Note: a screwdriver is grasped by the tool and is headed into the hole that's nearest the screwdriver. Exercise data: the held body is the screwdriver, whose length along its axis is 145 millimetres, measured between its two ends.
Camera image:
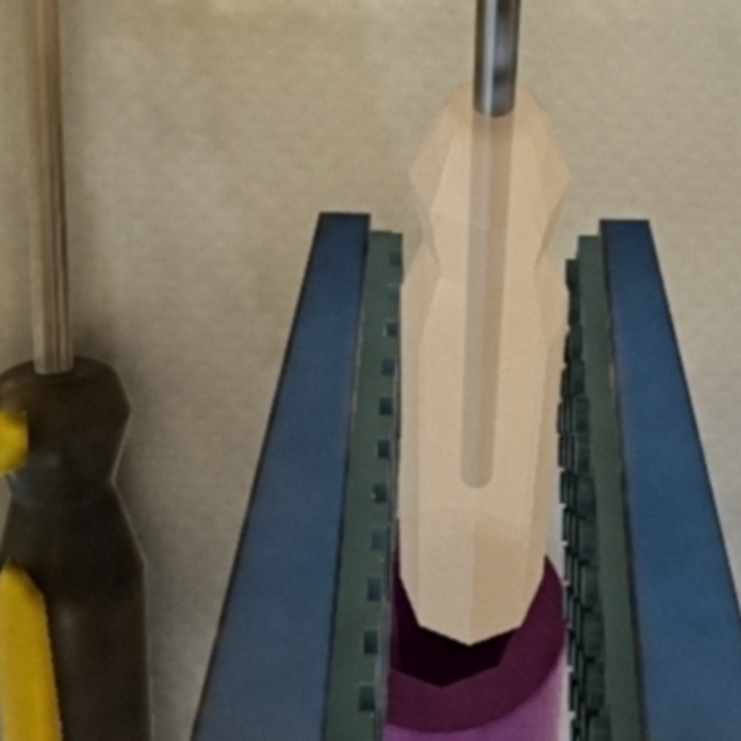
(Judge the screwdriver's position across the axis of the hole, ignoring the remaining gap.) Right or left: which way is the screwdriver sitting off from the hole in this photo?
right
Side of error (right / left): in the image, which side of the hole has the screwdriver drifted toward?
Right
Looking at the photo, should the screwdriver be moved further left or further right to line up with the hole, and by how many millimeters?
Further left, 3.2 mm
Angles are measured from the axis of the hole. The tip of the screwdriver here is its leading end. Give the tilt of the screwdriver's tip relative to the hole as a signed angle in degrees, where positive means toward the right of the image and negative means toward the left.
-2°
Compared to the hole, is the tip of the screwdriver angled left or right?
Left.
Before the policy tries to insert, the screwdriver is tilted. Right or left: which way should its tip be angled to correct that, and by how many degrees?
Right, 2 degrees
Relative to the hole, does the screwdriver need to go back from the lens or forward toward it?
Back from the lens, 0.7 mm.
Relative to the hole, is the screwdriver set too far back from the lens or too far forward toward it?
Too far forward toward the lens, 0.7 mm.
